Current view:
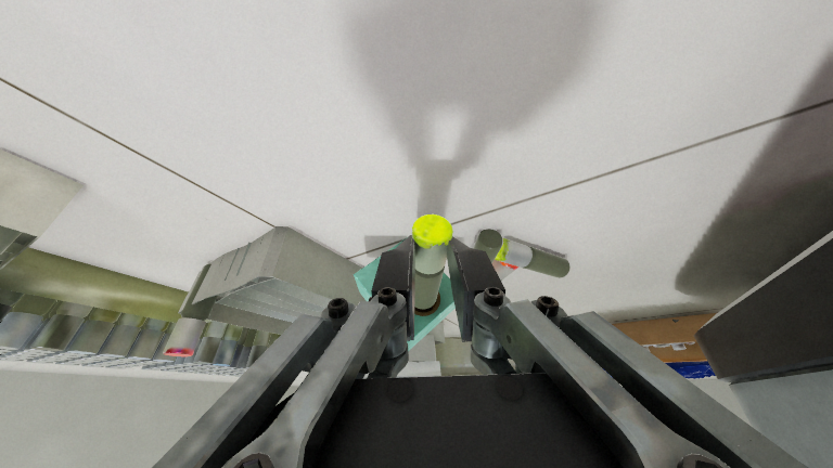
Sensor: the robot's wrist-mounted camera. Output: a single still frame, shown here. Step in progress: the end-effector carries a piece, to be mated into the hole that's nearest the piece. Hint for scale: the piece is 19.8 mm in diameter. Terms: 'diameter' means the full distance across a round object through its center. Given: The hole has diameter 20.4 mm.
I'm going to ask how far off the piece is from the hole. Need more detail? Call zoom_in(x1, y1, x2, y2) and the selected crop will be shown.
zoom_in(370, 240, 480, 350)
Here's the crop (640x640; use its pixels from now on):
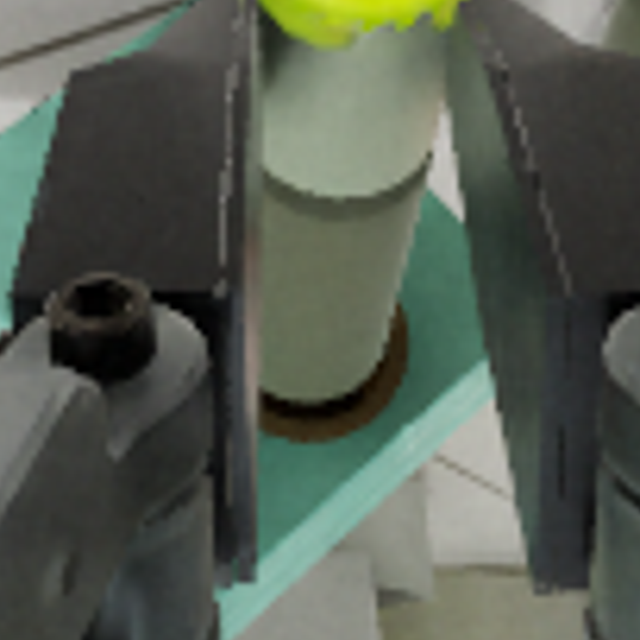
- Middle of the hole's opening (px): (306, 337)
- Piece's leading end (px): (304, 329)
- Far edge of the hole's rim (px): (322, 259)
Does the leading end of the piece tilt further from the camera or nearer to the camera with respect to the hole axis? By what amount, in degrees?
Nearer, 4.1 deg
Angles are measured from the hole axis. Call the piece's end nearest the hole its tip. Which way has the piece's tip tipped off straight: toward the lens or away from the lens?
Toward the lens, by 4.1°.
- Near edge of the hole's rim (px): (289, 420)
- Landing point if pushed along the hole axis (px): (303, 334)
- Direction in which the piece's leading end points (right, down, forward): [-0.04, 0.61, 0.79]
